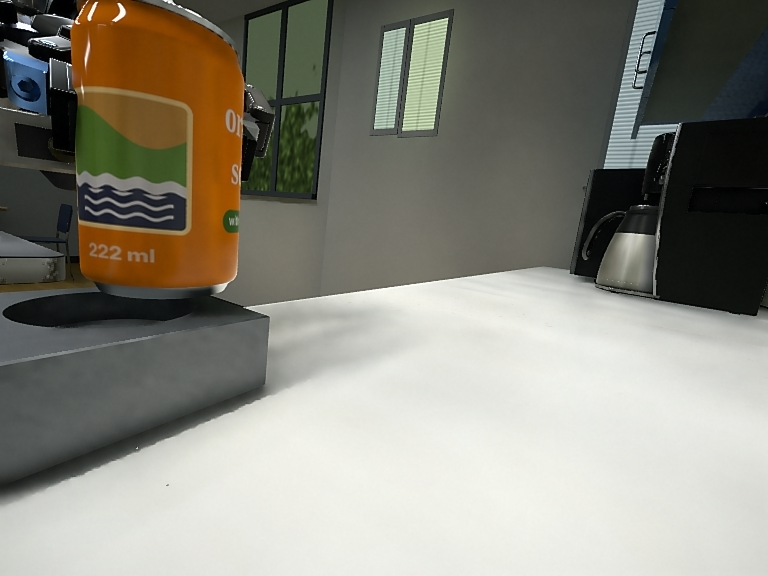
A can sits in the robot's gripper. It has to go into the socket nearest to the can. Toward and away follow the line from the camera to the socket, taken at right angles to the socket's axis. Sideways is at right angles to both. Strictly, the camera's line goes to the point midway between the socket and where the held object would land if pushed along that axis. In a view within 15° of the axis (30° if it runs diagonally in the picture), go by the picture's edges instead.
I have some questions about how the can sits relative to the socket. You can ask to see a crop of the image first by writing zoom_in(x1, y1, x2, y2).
zoom_in(10, 20, 410, 420)
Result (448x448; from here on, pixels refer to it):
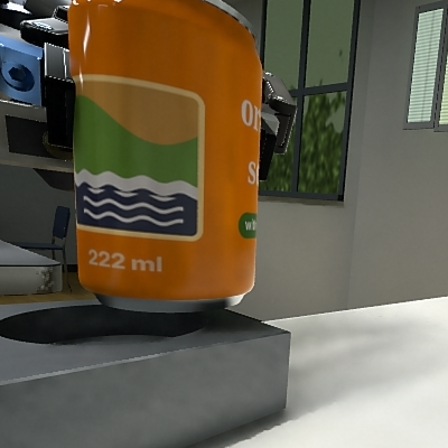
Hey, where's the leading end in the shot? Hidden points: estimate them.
[175, 299]
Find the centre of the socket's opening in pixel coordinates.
[114, 321]
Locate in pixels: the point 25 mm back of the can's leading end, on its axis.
[175, 237]
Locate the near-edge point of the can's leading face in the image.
[179, 313]
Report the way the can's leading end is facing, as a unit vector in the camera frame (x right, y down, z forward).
[-0.11, 0.98, 0.17]
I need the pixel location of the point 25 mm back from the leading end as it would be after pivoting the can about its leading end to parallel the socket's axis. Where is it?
[176, 237]
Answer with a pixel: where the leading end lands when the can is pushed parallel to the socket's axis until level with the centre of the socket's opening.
[175, 313]
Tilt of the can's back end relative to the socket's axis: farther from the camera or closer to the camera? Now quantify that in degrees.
1° closer
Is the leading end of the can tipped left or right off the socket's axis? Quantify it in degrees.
1° right
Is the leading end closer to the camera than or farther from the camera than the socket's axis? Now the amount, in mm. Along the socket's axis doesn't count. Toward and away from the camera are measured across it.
10.1 mm farther
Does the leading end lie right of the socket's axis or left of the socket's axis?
Right
